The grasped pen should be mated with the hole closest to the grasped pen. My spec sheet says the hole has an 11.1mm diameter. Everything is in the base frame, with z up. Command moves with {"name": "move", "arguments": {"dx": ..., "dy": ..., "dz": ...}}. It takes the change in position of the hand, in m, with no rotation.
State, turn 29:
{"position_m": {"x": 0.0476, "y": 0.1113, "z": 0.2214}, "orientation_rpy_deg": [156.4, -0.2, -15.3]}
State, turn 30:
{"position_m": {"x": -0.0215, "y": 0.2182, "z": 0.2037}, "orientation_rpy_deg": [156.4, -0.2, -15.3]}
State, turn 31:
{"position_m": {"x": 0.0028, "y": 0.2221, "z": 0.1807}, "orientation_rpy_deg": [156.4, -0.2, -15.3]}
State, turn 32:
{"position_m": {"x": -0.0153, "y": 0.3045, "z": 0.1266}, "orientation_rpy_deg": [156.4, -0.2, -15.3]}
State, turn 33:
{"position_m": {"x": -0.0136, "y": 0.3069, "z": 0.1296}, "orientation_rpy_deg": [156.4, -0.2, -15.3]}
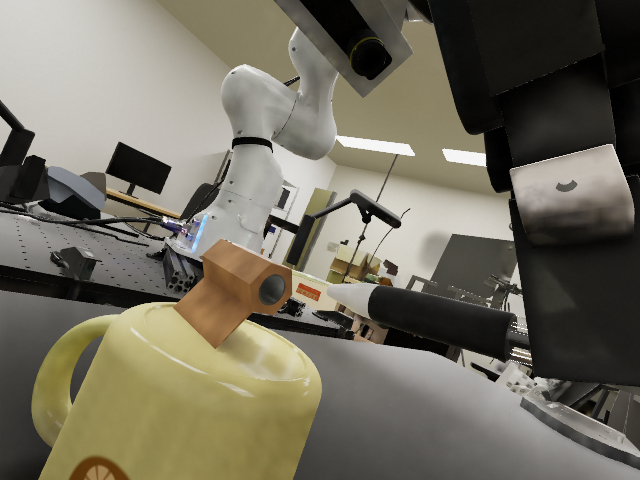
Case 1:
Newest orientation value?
[156.4, -0.2, -15.3]
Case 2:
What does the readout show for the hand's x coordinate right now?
-0.0136 m
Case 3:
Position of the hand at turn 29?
{"x": 0.0476, "y": 0.1113, "z": 0.2214}
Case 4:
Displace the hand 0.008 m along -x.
{"name": "move", "arguments": {"dx": -0.0080, "dy": 0.0000, "dz": 0.0000}}
